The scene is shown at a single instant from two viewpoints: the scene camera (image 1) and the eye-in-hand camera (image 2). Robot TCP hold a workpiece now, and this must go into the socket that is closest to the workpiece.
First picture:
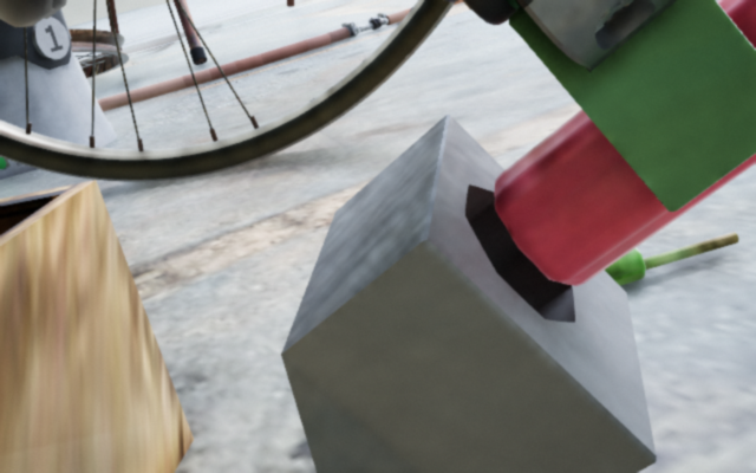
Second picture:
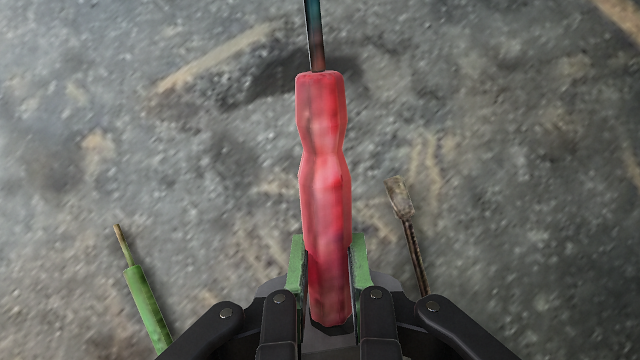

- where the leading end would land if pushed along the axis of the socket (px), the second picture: x=331, y=314
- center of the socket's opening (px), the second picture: x=335, y=312
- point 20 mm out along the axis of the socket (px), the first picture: x=613, y=184
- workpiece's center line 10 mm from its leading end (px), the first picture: x=573, y=204
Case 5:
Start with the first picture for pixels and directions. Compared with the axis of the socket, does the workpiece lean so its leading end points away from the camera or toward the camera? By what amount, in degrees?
4 deg toward
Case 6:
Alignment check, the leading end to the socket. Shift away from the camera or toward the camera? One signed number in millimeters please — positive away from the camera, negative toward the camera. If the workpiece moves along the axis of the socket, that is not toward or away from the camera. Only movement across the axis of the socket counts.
-2
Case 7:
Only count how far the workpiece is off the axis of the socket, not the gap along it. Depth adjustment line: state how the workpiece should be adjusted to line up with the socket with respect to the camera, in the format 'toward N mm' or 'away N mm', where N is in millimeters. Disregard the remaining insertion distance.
toward 2 mm
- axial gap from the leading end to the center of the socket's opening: 2 mm
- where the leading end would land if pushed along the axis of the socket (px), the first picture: x=520, y=244
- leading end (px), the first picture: x=528, y=238
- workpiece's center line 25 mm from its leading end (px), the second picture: x=328, y=275
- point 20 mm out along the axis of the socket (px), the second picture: x=336, y=285
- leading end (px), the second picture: x=331, y=311
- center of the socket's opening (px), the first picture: x=521, y=252
